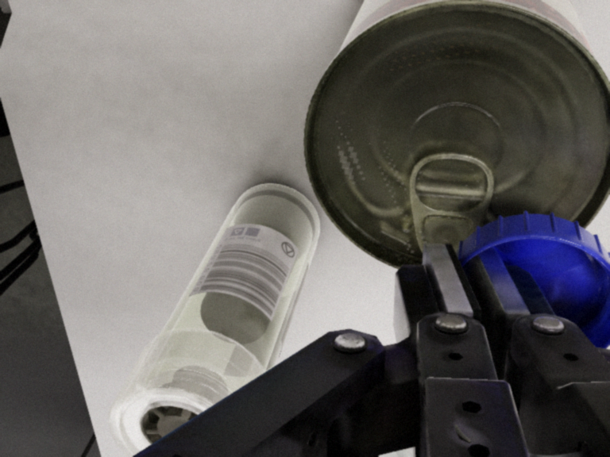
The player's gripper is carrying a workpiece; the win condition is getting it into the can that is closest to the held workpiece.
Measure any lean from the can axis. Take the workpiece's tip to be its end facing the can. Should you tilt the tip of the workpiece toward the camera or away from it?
toward
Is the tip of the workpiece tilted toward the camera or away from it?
away
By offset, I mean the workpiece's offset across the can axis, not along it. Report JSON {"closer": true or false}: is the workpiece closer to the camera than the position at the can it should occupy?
{"closer": false}
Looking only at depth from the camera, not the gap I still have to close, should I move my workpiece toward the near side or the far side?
Toward the near side.
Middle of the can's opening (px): (454, 157)
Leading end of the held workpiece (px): (528, 280)
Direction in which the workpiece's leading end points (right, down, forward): [0.22, -0.51, 0.83]
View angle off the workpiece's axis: 35°
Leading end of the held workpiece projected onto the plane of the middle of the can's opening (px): (525, 251)
